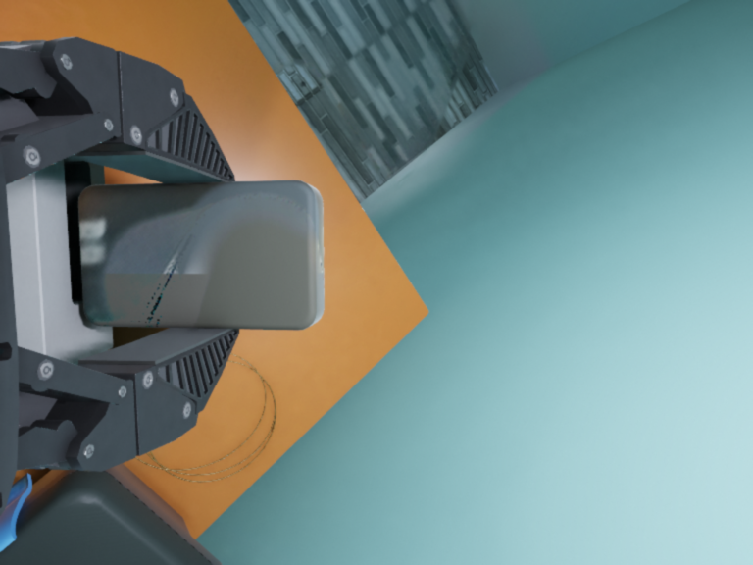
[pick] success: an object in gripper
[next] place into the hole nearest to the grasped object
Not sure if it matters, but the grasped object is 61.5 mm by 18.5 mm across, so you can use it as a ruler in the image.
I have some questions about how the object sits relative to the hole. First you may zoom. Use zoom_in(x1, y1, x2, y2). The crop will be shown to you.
zoom_in(0, 50, 380, 430)
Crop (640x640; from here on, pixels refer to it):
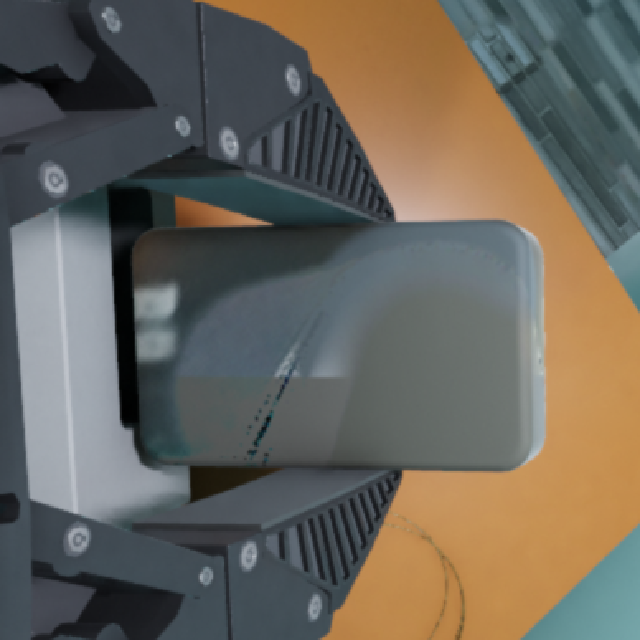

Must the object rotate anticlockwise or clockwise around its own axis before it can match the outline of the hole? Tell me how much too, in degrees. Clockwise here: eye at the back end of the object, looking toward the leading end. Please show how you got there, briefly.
Across its leading end, its midline runs from [152, 244] to [162, 449]
Matched to the hole, that would run from [152, 244] to [162, 449]
So it's rolled about 0°
Answer: 0°

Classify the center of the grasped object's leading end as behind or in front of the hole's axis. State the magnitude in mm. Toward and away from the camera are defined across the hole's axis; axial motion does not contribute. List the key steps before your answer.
Leading end at [157, 347], hole at [137, 305]
Gap along the axis ≈ 5.4 mm
Pushed straight in, it lands at [135, 347]
Its miss has a component of 3.9 px toward the viewer
Scale that way ≈ 1.94 px/mm
Offset = 3.9 / 1.94 = 2.0 mm
Answer: In front, 2.0 mm

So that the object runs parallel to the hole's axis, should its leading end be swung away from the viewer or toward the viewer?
Toward

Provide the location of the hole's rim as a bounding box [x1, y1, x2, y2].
[106, 171, 163, 431]

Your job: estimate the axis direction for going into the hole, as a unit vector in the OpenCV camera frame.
[-0.99, 0.02, -0.14]

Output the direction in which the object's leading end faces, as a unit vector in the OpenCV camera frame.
[-0.99, -0.01, 0.13]

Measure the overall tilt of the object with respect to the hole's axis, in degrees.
16°
